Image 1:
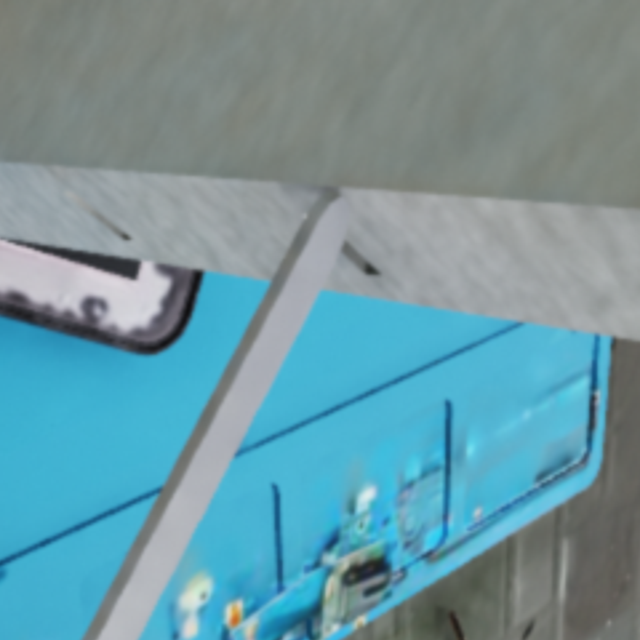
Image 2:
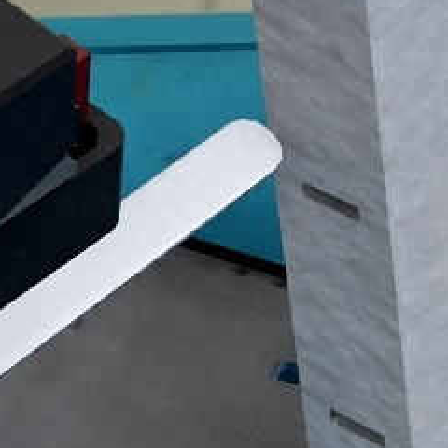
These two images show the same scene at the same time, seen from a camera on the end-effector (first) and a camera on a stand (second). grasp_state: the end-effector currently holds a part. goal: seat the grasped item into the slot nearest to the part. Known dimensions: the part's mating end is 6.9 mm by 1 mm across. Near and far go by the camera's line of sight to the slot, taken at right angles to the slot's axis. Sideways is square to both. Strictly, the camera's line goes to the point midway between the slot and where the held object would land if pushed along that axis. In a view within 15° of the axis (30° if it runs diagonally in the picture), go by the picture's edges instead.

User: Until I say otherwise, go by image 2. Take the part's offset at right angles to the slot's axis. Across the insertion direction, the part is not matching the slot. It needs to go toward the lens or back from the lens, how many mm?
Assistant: Toward the lens, 0.9 mm.
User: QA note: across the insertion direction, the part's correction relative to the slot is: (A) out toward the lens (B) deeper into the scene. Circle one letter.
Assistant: A
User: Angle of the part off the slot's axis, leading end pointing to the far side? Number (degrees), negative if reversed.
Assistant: 0
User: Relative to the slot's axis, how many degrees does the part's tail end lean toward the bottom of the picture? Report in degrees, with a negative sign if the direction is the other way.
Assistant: 1
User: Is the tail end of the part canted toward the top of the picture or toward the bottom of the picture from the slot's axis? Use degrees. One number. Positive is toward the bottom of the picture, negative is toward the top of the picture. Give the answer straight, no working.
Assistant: 1
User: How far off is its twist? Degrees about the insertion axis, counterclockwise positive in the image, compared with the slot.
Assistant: -31
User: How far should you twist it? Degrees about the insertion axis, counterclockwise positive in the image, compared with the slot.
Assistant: +31
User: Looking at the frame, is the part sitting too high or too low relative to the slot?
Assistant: Too high
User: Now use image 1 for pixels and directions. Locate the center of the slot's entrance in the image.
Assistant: (343, 246)
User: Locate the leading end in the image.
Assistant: (342, 200)
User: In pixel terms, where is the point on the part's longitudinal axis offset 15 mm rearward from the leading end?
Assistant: (233, 407)
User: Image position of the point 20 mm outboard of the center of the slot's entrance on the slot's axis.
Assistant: (214, 497)
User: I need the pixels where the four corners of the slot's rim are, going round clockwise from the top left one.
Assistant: (302, 214), (321, 216), (383, 276), (364, 273)
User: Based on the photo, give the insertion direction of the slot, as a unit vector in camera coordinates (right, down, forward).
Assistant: [0.46, -0.88, 0.11]
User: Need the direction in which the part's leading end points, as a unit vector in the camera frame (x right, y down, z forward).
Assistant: [0.46, -0.88, 0.10]
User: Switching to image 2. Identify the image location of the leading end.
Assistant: (270, 133)
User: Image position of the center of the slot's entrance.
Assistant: (331, 201)
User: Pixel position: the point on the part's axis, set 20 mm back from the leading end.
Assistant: (132, 235)
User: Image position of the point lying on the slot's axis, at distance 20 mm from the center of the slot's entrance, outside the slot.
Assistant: (194, 302)
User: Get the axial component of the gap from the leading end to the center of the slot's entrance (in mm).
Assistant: 0.4 mm
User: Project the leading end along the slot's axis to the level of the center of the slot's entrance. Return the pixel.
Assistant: (273, 131)
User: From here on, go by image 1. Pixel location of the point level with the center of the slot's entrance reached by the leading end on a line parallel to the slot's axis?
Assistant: (345, 194)
